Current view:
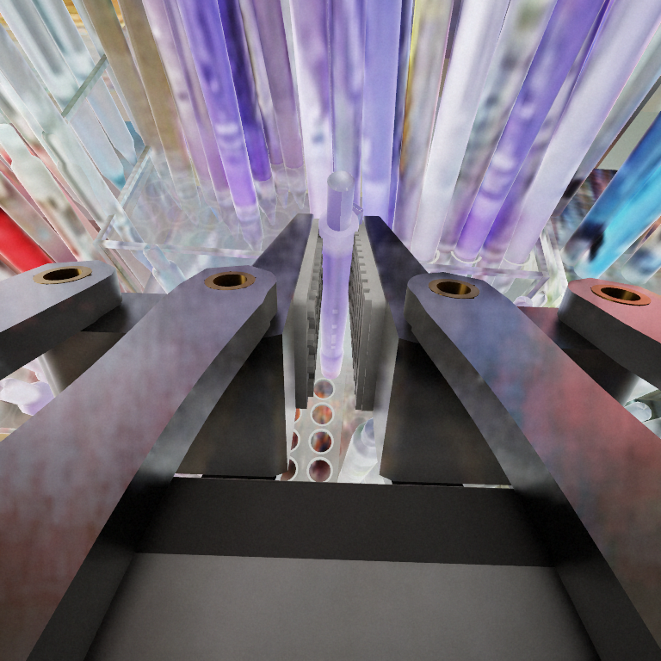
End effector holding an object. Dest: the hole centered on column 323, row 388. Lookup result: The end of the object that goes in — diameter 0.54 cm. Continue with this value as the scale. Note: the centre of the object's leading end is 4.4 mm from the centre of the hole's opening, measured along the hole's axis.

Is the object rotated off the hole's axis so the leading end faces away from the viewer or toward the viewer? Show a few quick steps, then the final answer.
If it were straight, the object would be seen about 21° from end-on
It's seen about 17° from end-on
Its back end leans 21 - 17 = 4° toward the viewer, so its leading end points away from the viewer
=> Away
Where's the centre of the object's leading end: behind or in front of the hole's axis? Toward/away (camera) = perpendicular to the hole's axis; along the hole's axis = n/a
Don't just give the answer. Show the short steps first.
Leading end at (330, 378), hole at (323, 388)
Gap along the axis ≈ 4.4 mm
Pushed straight in, it lands at (330, 381)
Its miss has a component of 7.3 px away from the viewer
Scale that way ≈ 1.62 px/mm
Offset = 7.3 / 1.62 = 4.5 mm
=> Behind
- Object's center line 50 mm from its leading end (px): (332, 346)
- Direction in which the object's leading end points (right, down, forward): [-0.02, 0.41, 0.91]
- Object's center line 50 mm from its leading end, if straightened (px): (331, 339)
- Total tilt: 4 degrees
